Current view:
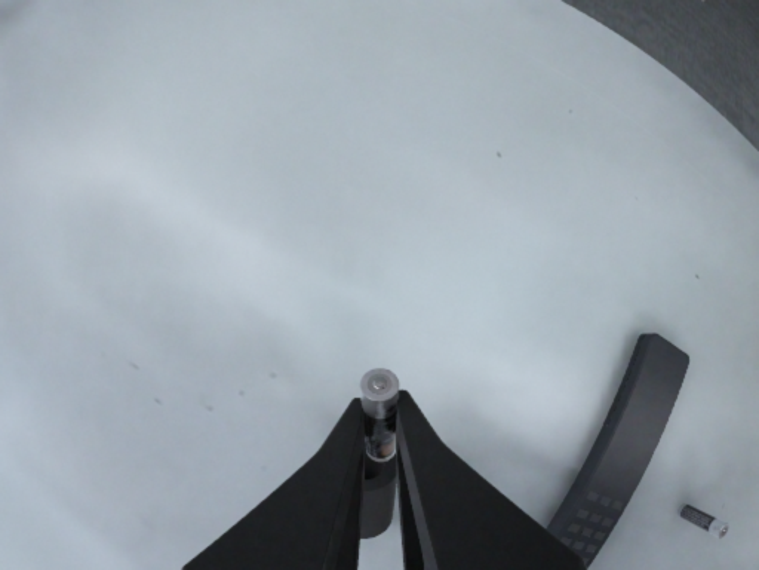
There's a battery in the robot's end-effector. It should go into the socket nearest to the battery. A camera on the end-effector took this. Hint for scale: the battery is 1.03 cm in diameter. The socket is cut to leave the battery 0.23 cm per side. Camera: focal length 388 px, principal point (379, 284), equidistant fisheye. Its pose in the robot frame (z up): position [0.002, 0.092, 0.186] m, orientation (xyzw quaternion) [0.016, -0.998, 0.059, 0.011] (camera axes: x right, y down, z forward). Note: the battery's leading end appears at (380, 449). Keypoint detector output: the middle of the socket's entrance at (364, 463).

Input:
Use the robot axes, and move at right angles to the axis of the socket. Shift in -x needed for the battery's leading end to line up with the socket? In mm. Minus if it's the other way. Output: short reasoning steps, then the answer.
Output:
Move right ≈ -5.8 mm, along [-1.00, 0.01, 0.02]
Move away from the camera ≈ -0.3 mm, along [-0.02, -0.54, -0.84]
x: -5.8 × -1.0 + -0.3 × -0.02 = 5.8 mm
Answer: -5.8

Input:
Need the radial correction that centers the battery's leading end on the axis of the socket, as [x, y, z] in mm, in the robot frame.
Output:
[5.8, 0.1, 0.2]

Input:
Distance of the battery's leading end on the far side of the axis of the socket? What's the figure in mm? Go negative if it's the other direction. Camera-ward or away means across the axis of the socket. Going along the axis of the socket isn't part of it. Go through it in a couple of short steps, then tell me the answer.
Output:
Leading end at (380, 449), socket at (364, 463)
Gap along the axis ≈ 8.3 mm
Pushed straight in, it lands at (380, 463)
Its miss has a component of 0.7 px away from the camera
Scale that way ≈ 2.13 px/mm
Offset = 0.7 / 2.13 = 0.3 mm
Answer: 0.3

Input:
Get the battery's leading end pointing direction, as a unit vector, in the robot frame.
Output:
[-0.05, 0.65, -0.76]

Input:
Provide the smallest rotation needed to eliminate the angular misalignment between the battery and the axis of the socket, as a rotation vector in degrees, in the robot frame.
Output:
[17, -2, -2]

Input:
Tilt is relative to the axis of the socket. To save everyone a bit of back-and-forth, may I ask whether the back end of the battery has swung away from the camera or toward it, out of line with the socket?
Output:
Toward

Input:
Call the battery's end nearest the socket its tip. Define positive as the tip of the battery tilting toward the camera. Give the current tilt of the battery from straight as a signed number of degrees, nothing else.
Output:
-17

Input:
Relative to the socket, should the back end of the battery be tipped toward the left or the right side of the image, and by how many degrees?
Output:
Toward the right side, 2 degrees

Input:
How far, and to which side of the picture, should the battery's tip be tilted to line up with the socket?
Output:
2° to the left

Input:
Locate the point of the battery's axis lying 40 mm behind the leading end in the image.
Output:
(379, 390)

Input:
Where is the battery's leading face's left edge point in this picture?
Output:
(366, 449)

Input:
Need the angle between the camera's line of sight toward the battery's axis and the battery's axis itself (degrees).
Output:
23°
